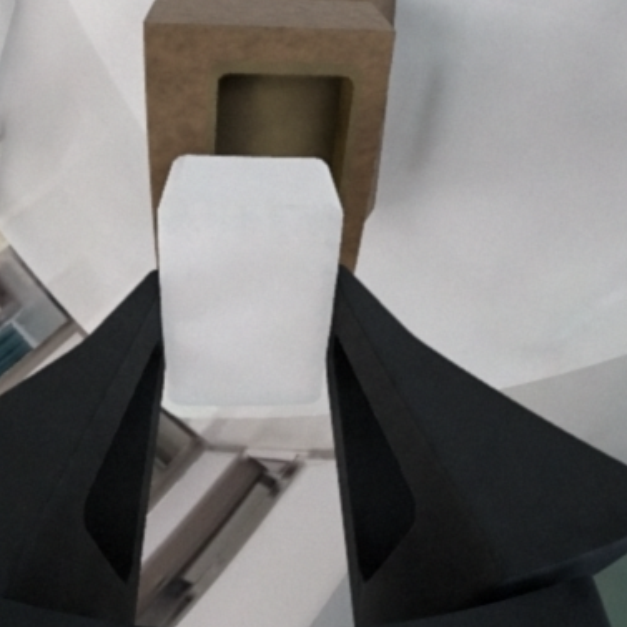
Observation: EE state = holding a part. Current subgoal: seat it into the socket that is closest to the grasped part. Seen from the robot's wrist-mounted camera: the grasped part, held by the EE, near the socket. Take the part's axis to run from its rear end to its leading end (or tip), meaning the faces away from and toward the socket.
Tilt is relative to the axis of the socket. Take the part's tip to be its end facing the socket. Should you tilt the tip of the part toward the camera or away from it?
toward
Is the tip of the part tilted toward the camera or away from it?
away
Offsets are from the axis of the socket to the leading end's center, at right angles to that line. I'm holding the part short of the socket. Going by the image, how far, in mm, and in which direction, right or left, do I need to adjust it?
10.0 mm, right
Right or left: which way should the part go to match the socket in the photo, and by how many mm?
Right, 10.0 mm
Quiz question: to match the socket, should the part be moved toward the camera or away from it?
Toward it
